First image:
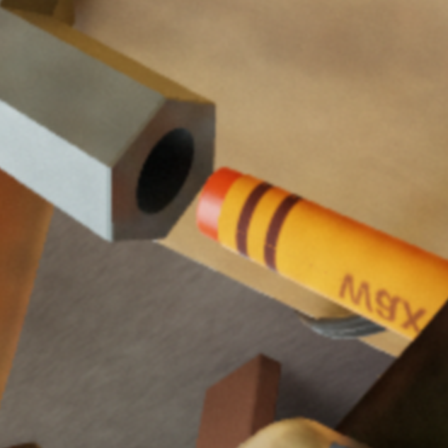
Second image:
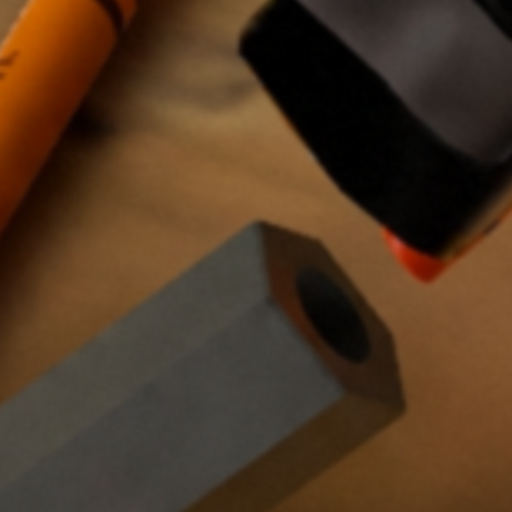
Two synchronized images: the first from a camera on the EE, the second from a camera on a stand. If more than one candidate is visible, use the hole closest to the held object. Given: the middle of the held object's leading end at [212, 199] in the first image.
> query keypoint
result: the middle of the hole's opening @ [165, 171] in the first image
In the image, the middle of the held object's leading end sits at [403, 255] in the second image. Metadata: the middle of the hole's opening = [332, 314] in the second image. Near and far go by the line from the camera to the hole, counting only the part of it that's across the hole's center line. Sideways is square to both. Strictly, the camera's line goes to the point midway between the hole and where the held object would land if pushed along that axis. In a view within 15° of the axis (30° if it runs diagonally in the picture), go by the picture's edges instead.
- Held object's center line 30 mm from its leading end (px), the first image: [408, 289]
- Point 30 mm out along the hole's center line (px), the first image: [350, 281]
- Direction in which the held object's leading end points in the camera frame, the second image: [-0.71, 0.66, 0.23]
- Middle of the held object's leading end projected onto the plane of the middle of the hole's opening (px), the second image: [329, 309]
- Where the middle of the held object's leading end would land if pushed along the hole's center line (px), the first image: [163, 169]
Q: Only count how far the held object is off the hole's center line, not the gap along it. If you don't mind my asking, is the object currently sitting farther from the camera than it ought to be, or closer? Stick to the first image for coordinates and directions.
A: closer
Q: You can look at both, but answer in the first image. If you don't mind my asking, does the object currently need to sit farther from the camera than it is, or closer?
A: farther
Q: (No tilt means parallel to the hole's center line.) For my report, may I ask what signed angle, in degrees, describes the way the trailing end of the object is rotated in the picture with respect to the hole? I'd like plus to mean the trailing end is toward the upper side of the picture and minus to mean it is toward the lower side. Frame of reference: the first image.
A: +5°
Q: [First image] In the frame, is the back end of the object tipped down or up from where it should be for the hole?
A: up
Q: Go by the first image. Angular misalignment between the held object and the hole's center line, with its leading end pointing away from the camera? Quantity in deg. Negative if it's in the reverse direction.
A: 8
